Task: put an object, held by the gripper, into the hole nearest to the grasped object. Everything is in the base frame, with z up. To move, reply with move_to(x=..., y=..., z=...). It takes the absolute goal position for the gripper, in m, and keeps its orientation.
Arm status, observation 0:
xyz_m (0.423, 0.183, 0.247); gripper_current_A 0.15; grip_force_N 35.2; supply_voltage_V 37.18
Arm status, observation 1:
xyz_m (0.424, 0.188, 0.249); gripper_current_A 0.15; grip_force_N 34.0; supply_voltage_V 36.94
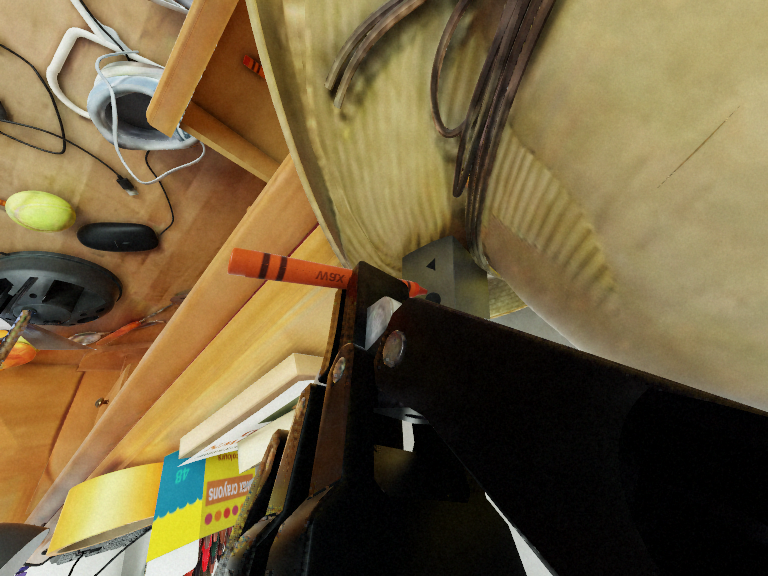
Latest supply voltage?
36.94 V
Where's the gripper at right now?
(0.424, 0.188, 0.249)
